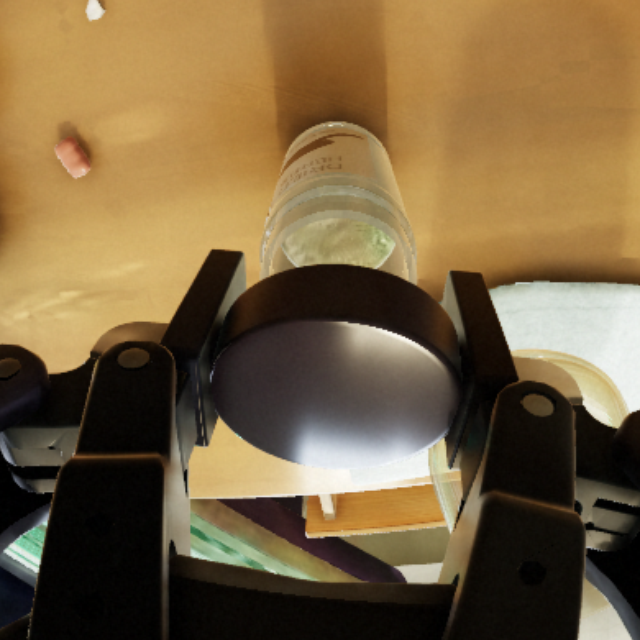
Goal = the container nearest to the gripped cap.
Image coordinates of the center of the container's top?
(338, 283)
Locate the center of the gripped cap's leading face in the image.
(338, 355)
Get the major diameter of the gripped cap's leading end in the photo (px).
238 px
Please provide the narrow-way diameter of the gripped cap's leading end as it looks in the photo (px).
159 px
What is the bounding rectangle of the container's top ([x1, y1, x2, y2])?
[260, 209, 417, 347]
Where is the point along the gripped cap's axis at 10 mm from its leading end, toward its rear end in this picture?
(334, 399)
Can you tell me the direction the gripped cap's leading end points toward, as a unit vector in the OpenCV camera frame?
[0.13, -0.62, 0.77]
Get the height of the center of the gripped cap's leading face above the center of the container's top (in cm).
3.42 cm
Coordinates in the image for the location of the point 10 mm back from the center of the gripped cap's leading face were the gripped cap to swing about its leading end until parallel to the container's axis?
(338, 391)
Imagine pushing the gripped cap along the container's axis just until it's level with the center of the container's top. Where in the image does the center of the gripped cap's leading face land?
(338, 268)
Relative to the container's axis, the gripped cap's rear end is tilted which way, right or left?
Left
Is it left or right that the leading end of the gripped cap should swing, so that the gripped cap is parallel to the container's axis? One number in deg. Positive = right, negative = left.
-4
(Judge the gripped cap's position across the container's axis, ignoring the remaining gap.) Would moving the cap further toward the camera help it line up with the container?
No
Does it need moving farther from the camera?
Yes.
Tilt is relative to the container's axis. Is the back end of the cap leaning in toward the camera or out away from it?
away
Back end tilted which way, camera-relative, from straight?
Away from the camera.
